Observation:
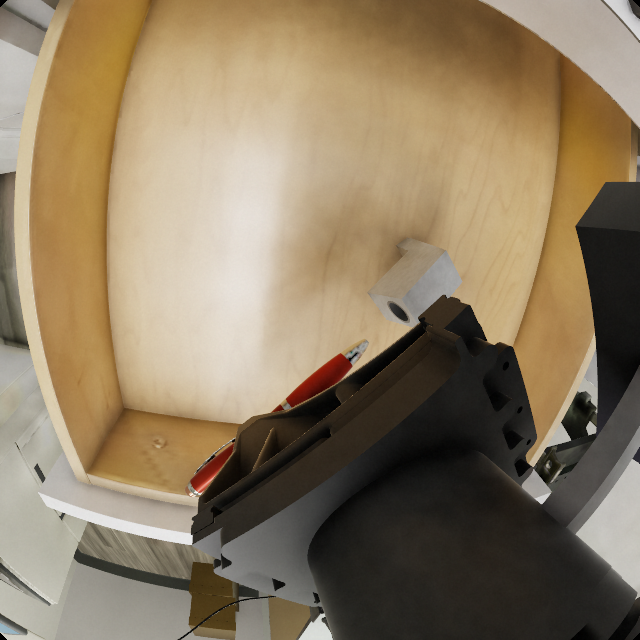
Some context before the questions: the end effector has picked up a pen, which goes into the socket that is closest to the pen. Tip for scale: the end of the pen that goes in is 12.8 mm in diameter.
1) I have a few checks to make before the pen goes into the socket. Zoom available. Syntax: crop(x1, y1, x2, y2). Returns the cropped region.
crop(300, 280, 430, 410)
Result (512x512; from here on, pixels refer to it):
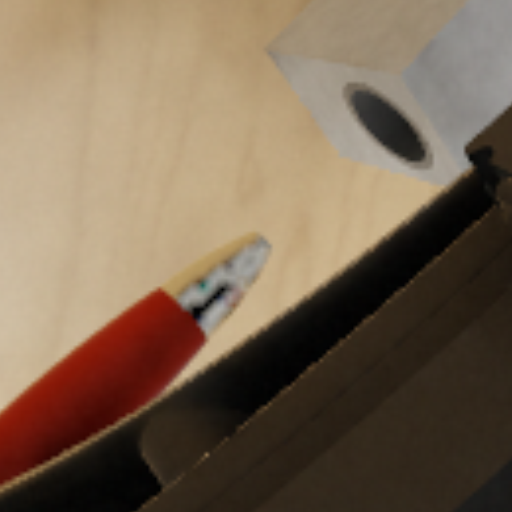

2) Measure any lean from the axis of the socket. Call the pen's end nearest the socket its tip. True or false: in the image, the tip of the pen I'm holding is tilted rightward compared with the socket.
True

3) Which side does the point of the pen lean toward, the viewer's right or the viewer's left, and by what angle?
The viewer's right, 4°

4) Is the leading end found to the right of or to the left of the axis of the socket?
Left

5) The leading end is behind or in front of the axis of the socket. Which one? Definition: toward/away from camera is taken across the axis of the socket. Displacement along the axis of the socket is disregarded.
Behind
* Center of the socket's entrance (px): [387, 126]
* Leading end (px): [264, 240]
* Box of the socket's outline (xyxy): [351, 90, 424, 162]
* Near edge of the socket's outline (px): [400, 113]
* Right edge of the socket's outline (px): [423, 160]
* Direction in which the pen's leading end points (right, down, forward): [0.75, -0.65, 0.14]
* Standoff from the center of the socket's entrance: 23.3 mm
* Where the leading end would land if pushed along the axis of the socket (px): [373, 125]
